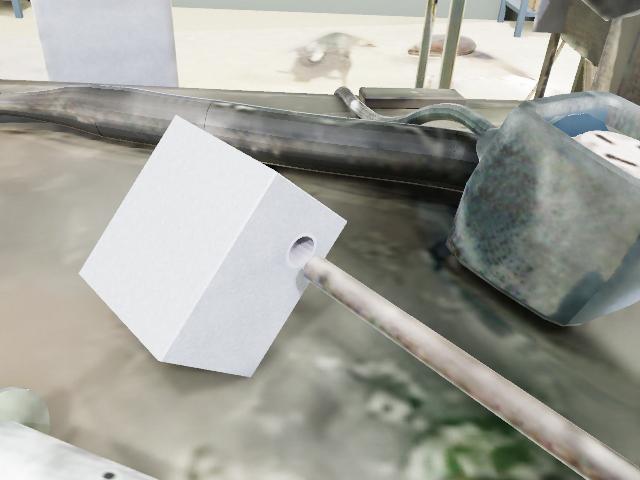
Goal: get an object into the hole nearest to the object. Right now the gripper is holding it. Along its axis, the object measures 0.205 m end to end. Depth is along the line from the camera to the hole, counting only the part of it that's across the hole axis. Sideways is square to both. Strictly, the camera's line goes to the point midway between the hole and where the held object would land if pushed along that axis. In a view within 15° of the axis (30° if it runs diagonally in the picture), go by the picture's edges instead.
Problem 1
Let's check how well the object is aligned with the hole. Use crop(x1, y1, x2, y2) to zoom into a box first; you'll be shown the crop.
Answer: crop(230, 170, 390, 330)
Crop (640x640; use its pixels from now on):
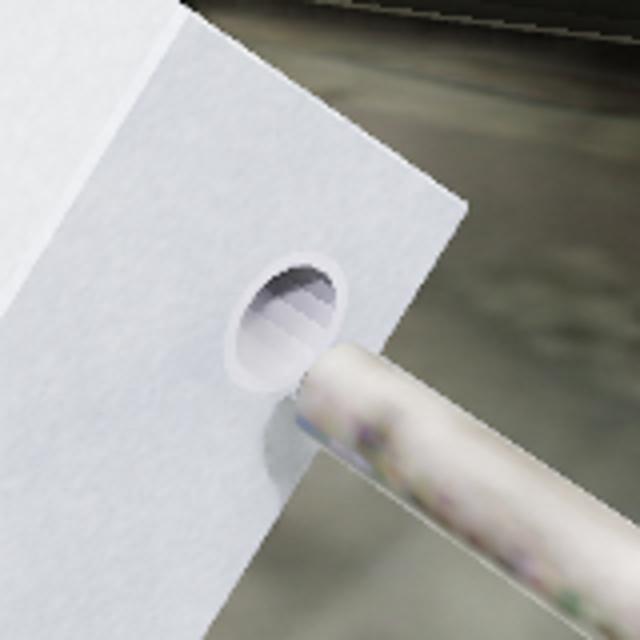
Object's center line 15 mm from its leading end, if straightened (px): [486, 493]
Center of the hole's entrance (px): [286, 322]

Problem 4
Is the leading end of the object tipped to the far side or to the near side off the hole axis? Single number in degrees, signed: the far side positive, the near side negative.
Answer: -0.6
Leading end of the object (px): [326, 384]

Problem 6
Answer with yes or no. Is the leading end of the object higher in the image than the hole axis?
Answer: No

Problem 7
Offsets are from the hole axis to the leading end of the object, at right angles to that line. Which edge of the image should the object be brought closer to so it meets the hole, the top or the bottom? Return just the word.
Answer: top

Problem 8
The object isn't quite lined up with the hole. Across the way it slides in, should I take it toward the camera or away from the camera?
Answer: away

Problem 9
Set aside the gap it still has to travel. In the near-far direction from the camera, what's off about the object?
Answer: It's too near the camera.
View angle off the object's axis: 55.0 deg
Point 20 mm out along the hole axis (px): [489, 458]
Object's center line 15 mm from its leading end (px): [487, 494]
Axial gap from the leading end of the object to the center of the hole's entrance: 8.5 mm
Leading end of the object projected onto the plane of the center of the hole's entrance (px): [243, 328]
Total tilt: 0.6 deg
